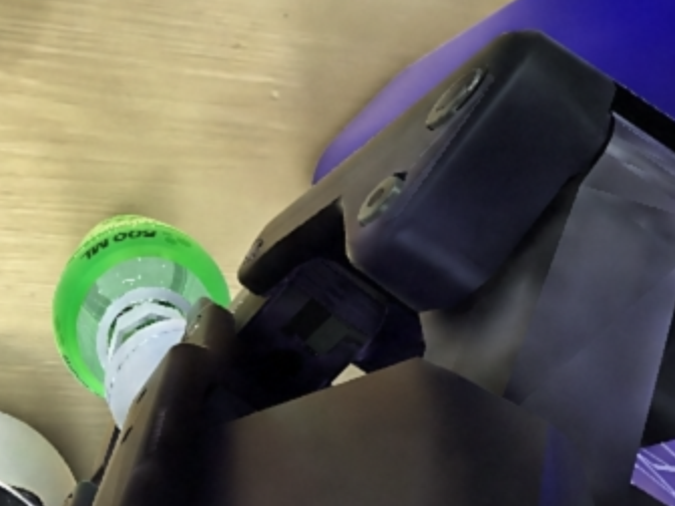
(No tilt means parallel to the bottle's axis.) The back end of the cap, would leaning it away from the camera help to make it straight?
No
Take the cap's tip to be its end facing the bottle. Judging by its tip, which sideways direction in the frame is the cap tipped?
Left
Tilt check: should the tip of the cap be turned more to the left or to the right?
right
